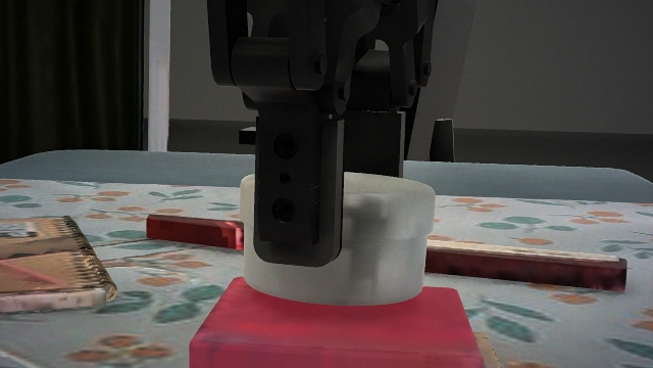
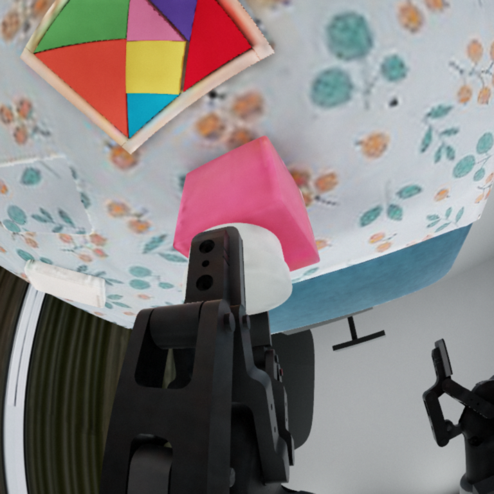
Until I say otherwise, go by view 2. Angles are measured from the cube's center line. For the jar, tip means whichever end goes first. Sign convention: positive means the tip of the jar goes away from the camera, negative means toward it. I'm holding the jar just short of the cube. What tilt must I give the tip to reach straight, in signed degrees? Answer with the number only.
-2

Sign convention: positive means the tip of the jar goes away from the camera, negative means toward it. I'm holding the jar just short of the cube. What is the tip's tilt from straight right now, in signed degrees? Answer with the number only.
2

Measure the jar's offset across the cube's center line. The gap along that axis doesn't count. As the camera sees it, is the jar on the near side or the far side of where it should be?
the near side

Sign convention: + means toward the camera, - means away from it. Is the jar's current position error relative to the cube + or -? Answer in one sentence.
The error is +.

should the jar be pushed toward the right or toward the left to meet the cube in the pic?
toward the right
